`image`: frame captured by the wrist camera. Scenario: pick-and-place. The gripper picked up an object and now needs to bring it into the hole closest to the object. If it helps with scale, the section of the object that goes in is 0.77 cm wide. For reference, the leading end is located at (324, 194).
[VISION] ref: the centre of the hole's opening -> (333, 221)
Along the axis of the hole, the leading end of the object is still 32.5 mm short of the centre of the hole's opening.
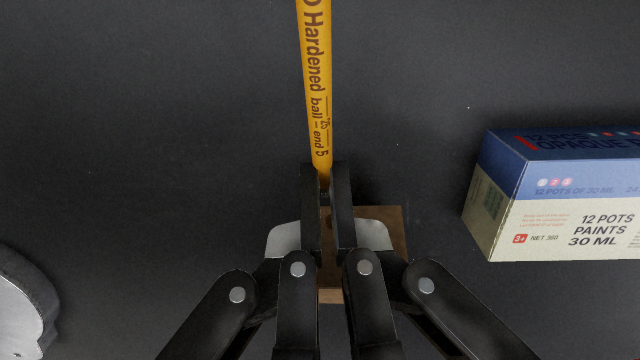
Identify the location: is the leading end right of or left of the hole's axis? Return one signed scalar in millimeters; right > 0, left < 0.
-2.3

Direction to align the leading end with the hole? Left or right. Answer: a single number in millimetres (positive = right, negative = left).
2.3

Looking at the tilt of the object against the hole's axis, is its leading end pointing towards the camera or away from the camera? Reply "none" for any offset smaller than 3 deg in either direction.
none

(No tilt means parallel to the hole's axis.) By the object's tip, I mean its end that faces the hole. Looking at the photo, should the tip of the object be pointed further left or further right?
It should be pointed further right.

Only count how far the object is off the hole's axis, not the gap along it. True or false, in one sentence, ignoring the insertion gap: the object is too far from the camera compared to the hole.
False, it is not too far from the camera.
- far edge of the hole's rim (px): (331, 213)
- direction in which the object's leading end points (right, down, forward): [0.04, 0.54, 0.84]
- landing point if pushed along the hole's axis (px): (329, 224)
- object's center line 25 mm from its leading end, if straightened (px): (318, 162)
